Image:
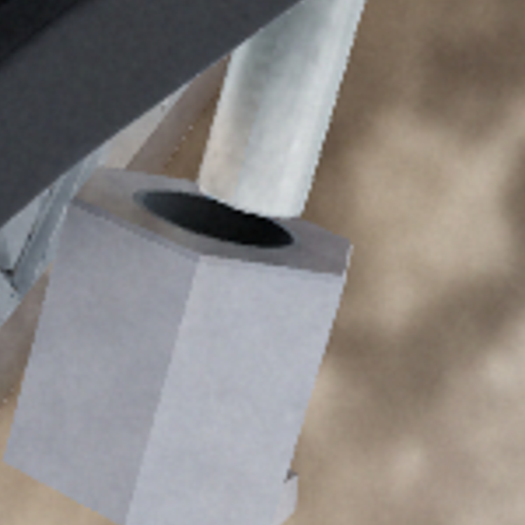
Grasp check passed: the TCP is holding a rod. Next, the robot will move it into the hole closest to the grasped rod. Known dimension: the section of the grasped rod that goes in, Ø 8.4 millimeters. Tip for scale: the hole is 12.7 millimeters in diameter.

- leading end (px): [247, 205]
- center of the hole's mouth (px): [217, 219]
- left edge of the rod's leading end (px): [193, 190]
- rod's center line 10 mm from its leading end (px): [283, 80]
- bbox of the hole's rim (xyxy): [141, 191, 293, 247]
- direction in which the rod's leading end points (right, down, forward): [-0.29, 0.90, 0.32]
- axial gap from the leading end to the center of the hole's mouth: 3.7 mm
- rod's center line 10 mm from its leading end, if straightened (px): [282, 79]
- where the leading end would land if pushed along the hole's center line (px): [234, 251]

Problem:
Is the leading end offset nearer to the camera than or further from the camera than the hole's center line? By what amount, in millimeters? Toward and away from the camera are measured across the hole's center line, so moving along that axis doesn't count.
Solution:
8.6 mm nearer

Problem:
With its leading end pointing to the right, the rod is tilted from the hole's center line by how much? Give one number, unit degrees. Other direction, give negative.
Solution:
0

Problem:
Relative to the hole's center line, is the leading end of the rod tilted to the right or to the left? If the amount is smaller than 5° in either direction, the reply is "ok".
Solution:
ok
